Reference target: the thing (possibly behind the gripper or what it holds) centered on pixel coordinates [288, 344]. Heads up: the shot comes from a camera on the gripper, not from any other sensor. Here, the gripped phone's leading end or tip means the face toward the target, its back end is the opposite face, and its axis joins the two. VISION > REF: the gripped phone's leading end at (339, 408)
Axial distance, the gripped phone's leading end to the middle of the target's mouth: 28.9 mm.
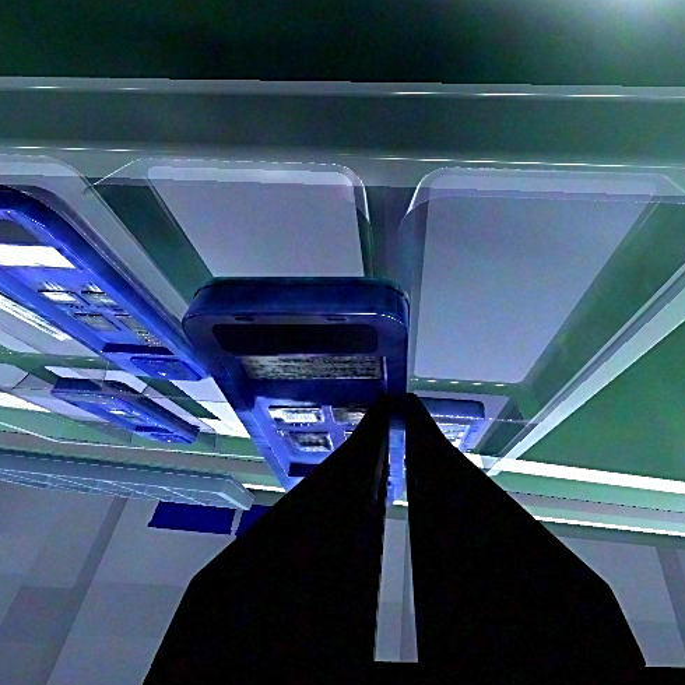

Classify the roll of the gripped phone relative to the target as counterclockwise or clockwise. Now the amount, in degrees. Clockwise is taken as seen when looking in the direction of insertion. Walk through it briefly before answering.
Across its leading end, its midline runs from (262, 408) to (417, 408)
Matched to the target, that would run from (262, 408) to (417, 408)
So it's rolled about 0°
So: 0 degrees

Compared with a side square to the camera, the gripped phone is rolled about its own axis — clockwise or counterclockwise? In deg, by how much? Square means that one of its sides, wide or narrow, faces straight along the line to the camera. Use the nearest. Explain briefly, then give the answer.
Across its leading end, its midline runs from (262, 408) to (417, 408)
Square to the camera, that would run from (259, 400) to (415, 415)
So it's rolled about 10° counterclockwise
So: Counterclockwise, 10 degrees

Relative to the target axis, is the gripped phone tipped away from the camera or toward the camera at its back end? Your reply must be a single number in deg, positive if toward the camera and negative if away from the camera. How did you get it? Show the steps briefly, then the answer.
Leading end at (339, 408)
10 mm back along its center line: (336, 433)
If it were straight, that would be at (335, 434)
The difference has a component of 1.6 px toward the camera
At about 0.8 px/mm, that's 1.6 / 0.8 = 2.0 mm
Its back end leans asin(2.0 / 10) = 12° that way, so its leading end points away from the camera
So: +12

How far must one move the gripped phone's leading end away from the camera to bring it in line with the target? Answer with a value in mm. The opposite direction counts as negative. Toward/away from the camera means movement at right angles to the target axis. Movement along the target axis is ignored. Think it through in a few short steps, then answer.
Leading end at (339, 408), target at (288, 344)
Gap along the axis ≈ 28.9 mm
Pushed straight in, it lands at (350, 342)
Its miss has a component of 14.0 px toward the camera
Scale that way ≈ 1.09 px/mm
Offset = 14.0 / 1.09 = 12.8 mm
So: +12.8

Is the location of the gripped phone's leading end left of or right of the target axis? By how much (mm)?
Right, 25.4 mm
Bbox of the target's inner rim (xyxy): [52, 183, 387, 411]
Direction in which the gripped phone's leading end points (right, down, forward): [0.01, -0.72, 0.70]
